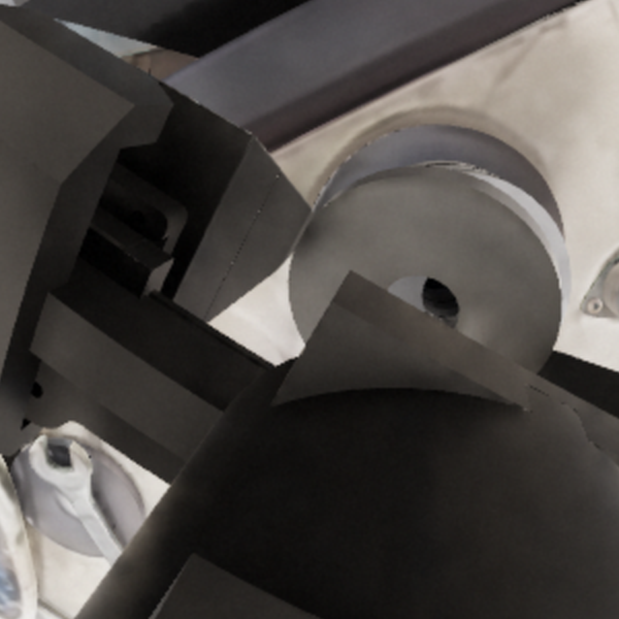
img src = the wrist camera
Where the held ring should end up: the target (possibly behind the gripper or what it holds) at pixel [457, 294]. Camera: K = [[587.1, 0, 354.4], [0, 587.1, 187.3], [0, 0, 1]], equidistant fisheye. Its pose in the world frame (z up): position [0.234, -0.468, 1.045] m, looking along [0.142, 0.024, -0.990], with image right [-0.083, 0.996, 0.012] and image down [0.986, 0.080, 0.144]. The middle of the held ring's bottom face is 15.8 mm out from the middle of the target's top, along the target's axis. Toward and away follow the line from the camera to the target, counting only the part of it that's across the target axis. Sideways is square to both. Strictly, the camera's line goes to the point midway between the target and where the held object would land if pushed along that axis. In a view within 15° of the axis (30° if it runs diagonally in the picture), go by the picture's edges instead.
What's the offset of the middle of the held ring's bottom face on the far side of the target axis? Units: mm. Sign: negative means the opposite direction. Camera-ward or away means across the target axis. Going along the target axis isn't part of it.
-10.2
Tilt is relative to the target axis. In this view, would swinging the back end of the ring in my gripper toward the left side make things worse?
Yes
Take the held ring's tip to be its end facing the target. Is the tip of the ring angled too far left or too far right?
Too far right
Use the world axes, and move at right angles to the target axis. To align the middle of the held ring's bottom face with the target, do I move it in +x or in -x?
+x
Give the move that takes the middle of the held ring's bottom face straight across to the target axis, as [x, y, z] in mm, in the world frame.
[4.4, 12.4, 0.0]
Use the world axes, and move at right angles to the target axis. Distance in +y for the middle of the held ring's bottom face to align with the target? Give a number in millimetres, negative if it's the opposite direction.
12.4
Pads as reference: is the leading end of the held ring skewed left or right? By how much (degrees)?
Right, 1°
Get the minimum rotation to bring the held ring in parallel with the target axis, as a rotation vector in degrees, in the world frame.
[-16, -13, 0]
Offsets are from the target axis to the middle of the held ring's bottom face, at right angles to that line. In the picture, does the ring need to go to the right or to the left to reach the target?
It needs to go to the right.
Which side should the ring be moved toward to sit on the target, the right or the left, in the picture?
right
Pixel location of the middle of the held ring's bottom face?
[425, 295]
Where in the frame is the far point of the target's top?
[501, 389]
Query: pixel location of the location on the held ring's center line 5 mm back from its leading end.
[422, 304]
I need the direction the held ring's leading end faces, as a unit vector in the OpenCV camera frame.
[0.27, -0.33, 0.90]
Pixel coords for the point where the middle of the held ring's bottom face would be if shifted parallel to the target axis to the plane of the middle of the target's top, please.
[418, 278]
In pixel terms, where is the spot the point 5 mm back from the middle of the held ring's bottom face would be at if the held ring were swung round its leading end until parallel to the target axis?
[427, 301]
